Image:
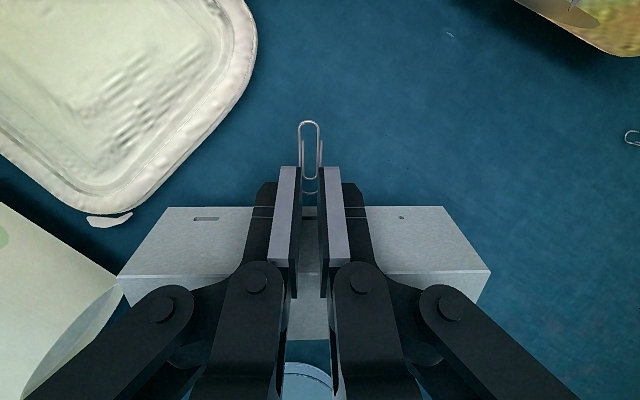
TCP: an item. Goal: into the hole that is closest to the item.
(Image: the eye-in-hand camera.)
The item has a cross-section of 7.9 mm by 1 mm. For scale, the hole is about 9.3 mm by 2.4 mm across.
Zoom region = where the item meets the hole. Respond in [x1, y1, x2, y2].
[250, 100, 390, 240]
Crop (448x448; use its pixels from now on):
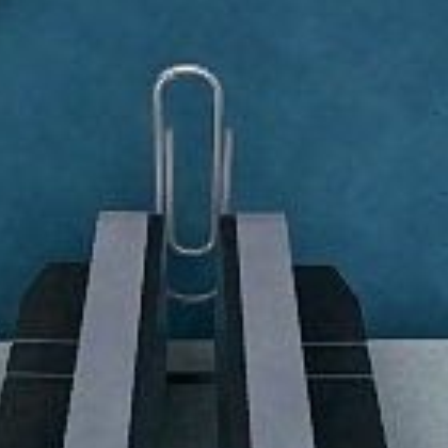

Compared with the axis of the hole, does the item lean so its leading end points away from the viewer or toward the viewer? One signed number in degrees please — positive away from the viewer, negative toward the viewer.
7

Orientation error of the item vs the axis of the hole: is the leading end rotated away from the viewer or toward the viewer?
away

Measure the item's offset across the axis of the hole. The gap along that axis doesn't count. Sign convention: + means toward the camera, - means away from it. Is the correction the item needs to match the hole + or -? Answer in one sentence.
The correction is +.

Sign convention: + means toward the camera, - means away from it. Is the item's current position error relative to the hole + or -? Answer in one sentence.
The error is -.

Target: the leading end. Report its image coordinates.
[191, 302]

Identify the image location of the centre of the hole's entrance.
[177, 378]

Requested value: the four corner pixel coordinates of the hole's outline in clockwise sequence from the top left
[137, 372], [216, 372], [216, 384], [137, 384]

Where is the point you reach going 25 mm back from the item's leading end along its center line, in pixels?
[193, 99]

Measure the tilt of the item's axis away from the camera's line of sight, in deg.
51 deg

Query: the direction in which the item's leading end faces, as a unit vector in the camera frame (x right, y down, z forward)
[-0.03, 0.77, 0.64]

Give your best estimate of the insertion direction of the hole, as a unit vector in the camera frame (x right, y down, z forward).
[-0.02, 0.84, 0.54]

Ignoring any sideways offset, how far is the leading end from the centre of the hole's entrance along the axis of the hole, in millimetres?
9.5 mm

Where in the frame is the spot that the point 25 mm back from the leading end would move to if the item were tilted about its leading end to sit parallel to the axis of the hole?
[192, 86]

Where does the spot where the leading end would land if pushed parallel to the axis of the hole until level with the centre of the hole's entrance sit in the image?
[191, 370]

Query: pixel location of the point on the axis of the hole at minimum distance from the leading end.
[176, 310]

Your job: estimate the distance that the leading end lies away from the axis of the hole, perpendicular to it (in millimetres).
2.3 mm
